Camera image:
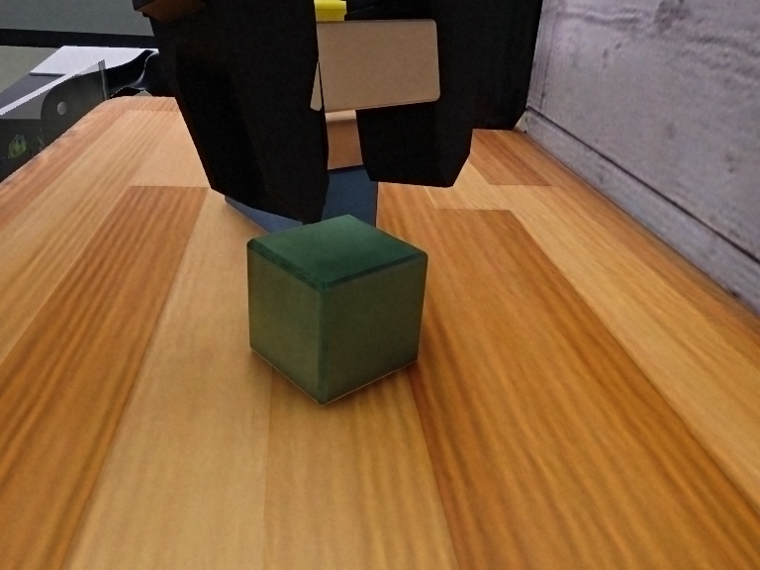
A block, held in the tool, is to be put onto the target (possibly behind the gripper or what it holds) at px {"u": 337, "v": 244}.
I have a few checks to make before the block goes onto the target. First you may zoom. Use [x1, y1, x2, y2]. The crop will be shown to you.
[30, 0, 480, 450]
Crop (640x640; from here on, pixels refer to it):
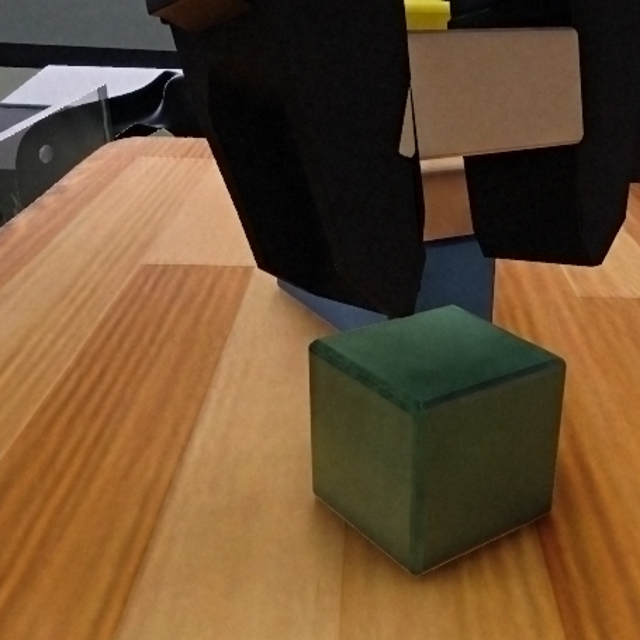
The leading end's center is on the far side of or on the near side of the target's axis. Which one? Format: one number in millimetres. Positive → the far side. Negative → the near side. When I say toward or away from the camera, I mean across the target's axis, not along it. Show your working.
Leading end at (434, 153), target at (438, 348)
Gap along the axis ≈ 30.5 mm
Pushed straight on, it lands at (428, 354)
Its miss has a component of 7.0 px to the near side
Scale that way ≈ 2.63 px/mm
Offset = 7.0 / 2.63 = 2.7 mm
=> -2.7
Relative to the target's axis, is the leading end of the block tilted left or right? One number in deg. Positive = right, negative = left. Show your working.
Leading end at (434, 153)
10 mm back along its center line: (427, 77)
If it were straight, that would be at (436, 77)
The difference has a component of 9.4 px left
At about 7.48 px/mm, that's 9.4 / 7.48 = 1.3 mm
Its tail end leans asin(1.3 / 10) = 7° that way, so its leading end points right
=> 7
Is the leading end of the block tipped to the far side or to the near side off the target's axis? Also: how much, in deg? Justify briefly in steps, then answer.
If it were straight, the block would be seen about 78° from end-on
It's seen about 88° from end-on
Its tail end leans 88 - 78 = 10° to the far side, so its leading end points to the near side
=> near side, 10 degrees
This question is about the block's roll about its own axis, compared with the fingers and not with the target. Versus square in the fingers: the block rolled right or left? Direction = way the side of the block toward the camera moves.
left
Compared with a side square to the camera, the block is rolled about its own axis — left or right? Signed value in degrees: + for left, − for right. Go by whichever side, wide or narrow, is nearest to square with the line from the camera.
-32
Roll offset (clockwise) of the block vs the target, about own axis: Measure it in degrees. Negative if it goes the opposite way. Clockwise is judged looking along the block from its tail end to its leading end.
6
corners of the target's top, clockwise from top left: (304, 338), (453, 301), (572, 358), (417, 409)
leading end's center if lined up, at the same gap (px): (444, 150)
